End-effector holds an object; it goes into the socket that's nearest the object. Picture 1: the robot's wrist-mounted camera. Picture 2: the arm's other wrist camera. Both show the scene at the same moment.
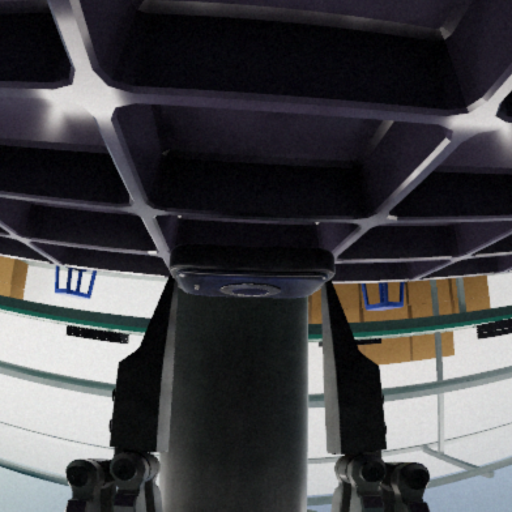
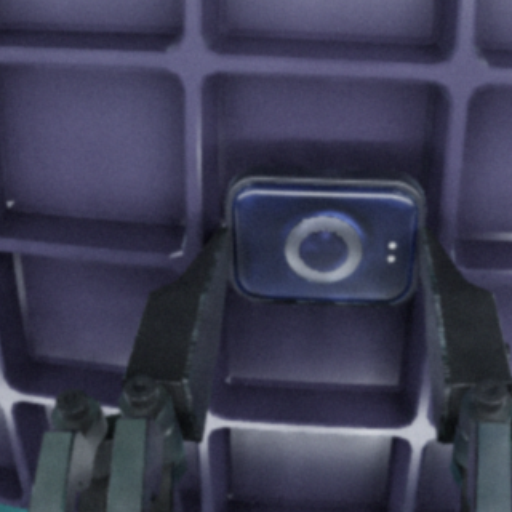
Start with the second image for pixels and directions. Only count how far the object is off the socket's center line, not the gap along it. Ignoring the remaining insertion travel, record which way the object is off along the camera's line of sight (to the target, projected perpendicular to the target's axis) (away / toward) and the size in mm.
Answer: Away, 12.1 mm
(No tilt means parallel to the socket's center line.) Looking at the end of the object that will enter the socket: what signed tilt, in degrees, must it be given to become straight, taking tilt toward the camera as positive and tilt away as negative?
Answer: -4°
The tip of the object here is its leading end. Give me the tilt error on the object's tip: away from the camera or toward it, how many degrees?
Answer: Toward the camera, 4°
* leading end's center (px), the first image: (250, 261)
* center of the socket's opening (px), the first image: (253, 243)
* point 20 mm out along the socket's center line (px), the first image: (252, 296)
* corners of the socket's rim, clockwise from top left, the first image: (150, 213), (365, 223), (323, 261), (169, 255)
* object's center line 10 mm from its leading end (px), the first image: (250, 290)
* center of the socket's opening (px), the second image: (321, 176)
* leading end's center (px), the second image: (324, 231)
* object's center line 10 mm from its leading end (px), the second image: (323, 250)
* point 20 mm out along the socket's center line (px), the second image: (319, 205)
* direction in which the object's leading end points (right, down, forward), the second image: [0.03, -0.32, 0.95]
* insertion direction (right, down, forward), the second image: [0.03, -0.26, 0.97]
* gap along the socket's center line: 9.5 mm
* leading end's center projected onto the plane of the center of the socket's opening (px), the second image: (325, 217)
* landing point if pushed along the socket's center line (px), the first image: (251, 234)
